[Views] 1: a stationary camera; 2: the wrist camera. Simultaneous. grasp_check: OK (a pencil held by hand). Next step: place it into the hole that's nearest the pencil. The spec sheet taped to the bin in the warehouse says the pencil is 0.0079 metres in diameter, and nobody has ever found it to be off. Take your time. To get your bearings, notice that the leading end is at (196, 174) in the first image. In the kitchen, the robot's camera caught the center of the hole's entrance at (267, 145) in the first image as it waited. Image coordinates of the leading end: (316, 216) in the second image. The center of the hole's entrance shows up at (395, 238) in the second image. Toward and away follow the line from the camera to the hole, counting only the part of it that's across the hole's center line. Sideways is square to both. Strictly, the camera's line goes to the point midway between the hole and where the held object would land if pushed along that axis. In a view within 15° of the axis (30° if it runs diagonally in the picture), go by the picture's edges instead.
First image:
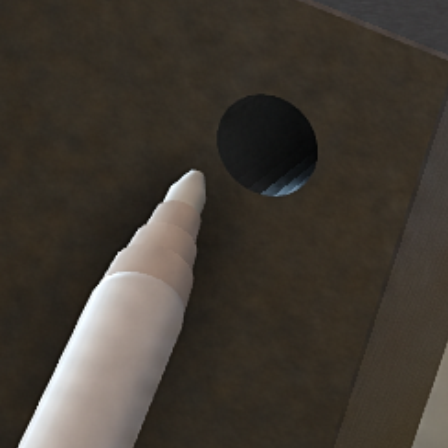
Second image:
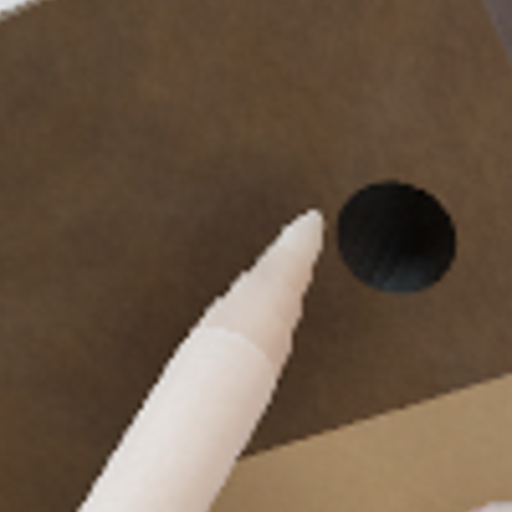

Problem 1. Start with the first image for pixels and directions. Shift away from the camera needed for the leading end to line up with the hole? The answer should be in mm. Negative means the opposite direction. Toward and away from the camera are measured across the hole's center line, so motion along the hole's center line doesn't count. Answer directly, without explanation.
-6.3

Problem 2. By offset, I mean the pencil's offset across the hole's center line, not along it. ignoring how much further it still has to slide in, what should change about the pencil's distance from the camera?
make it closer

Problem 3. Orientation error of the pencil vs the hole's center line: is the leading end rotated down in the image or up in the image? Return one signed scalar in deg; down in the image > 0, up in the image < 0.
-21

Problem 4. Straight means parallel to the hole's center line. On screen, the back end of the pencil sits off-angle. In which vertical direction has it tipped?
Down
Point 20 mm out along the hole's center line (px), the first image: (165, 220)
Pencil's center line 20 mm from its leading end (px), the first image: (128, 329)
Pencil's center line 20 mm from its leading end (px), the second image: (214, 391)
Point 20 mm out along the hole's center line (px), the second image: (338, 347)
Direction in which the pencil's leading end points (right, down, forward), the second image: [0.43, -0.71, 0.56]
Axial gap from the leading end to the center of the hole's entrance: 2.5 mm
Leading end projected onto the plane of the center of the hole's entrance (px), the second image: (323, 204)
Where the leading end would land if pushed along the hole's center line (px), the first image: (209, 165)
